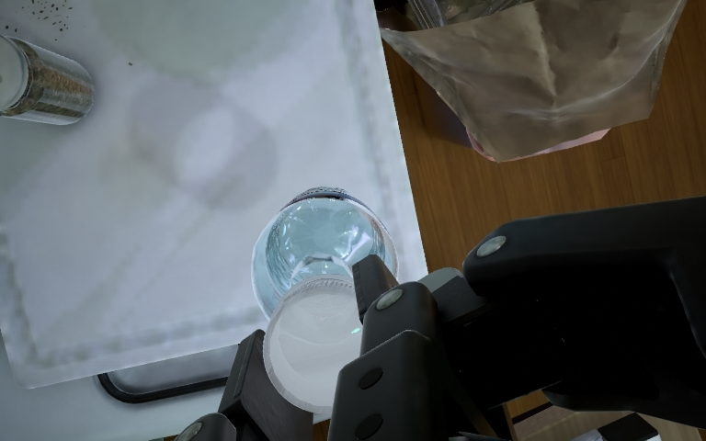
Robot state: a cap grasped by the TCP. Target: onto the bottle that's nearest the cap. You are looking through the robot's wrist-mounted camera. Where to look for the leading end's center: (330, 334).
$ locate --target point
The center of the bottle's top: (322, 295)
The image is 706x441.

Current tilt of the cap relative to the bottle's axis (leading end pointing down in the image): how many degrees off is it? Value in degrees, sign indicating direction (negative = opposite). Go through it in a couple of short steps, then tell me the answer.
Leading end at (330, 334)
10 mm back along its center line: (327, 346)
If it were straight, that would be at (330, 347)
The difference has a component of 0.9 px up in the image
At about 4.56 px/mm, that's 0.9 / 4.56 = 0.2 mm
Its rear end leans asin(0.2 / 10) = 1° that way, so its leading end points down in the image
So: 1
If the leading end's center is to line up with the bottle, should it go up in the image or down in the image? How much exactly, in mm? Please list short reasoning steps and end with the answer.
Leading end at (330, 334), bottle at (322, 295)
Gap along the axis ≈ 71.9 mm
Pushed straight on, it lands at (330, 276)
Its miss has a component of 19.0 px up in the image
Scale that way ≈ 2.84 px/mm
Offset = 19.0 / 2.84 = 6.7 mm
So: 6.7 mm down
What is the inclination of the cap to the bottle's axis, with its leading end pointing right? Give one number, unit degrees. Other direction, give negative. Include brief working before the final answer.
Leading end at (330, 334)
10 mm back along its center line: (327, 346)
If it were straight, that would be at (330, 347)
The difference has a component of 2.8 px left
At about 4.69 px/mm, that's 2.8 / 4.69 = 0.6 mm
Its rear end leans asin(0.6 / 10) = 3° that way, so its leading end points right
So: 3
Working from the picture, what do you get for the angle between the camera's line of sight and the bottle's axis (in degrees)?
12
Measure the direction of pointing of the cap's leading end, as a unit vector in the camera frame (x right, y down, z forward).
[0.02, -0.08, 1.00]
